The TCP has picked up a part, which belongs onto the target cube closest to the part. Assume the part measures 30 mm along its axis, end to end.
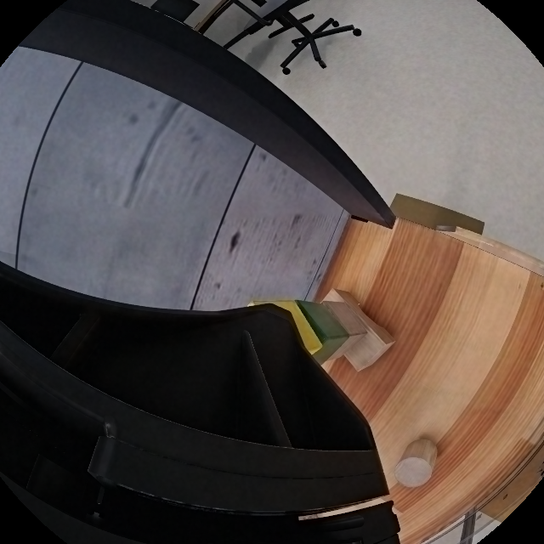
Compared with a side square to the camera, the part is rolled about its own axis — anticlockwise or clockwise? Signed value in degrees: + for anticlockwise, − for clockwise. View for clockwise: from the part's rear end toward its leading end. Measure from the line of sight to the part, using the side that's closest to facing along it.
+23

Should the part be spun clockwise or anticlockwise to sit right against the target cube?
anticlockwise
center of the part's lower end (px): (290, 337)

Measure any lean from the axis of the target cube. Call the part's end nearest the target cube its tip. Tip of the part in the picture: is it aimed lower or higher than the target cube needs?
higher

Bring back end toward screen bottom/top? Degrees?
Toward screen top, 5°
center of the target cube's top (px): (294, 336)
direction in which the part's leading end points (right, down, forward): [0.68, 0.09, 0.73]
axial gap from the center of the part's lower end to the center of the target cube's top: 2.9 mm
